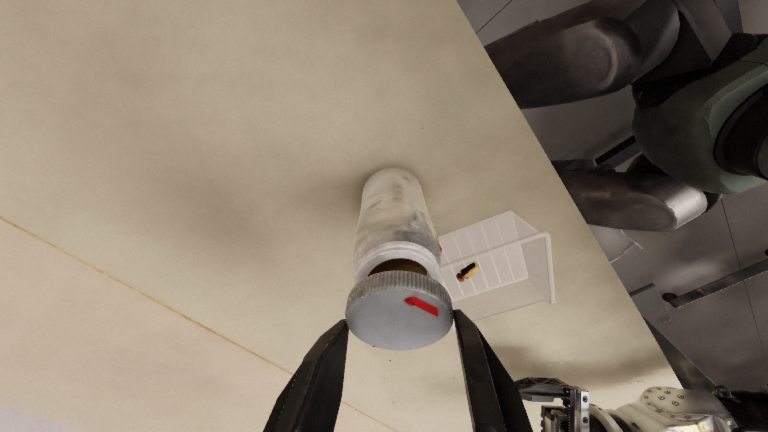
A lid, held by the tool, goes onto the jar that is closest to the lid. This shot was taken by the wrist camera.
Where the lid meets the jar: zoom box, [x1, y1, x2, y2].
[340, 200, 490, 350]
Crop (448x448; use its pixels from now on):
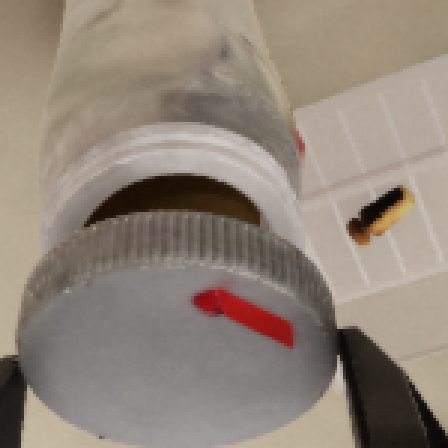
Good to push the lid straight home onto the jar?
Not yet. Swing the lid's tail end 3° right and 5° closer to the camera, pivoting on its leading end. Move the lid 6 mm closer to the camera. Then guide it straight on.
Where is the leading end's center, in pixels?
(175,317)
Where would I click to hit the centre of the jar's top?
(172,255)
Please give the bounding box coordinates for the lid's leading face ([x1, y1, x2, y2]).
[21, 208, 332, 403]
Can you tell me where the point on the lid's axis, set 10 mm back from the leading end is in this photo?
(175,372)
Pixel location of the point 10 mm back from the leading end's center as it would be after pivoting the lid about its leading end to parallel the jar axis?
(178,369)
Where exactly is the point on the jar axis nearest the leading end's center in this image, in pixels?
(174,293)
